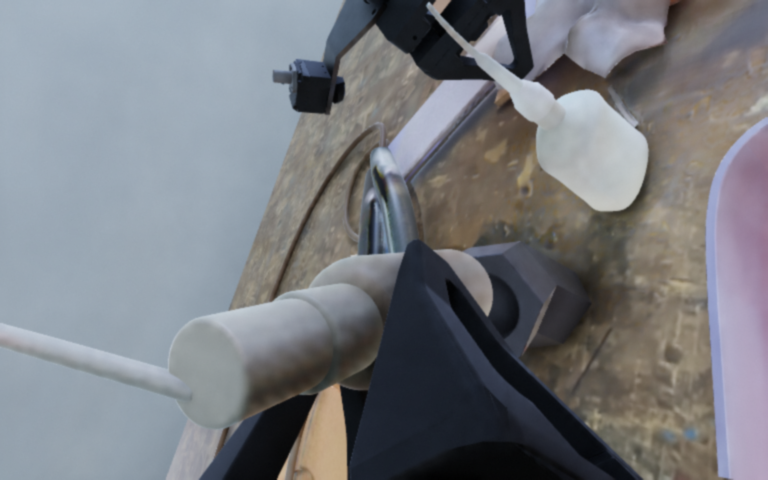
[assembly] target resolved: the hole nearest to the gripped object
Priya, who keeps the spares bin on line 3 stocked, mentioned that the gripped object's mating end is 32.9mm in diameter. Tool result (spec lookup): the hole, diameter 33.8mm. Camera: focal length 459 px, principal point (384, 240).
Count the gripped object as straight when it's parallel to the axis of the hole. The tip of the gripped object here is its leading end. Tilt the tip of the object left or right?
Right
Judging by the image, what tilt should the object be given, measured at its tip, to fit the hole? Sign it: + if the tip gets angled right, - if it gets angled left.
2°
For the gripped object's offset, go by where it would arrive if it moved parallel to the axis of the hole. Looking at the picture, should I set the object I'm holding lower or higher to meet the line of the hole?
lower
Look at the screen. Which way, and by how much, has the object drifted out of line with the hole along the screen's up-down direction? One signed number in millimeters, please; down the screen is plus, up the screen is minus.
-17 mm
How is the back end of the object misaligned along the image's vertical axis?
Tilted up
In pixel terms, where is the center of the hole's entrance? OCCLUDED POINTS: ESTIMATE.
(481, 307)
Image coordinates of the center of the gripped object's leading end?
(450, 292)
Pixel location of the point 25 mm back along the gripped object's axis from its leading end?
(426, 300)
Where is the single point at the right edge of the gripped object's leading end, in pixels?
(493, 298)
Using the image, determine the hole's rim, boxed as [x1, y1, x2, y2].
[447, 271, 518, 343]
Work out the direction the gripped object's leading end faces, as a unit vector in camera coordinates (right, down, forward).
[0.45, 0.00, 0.89]
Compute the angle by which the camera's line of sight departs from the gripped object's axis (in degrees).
20
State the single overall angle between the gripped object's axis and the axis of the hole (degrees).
9
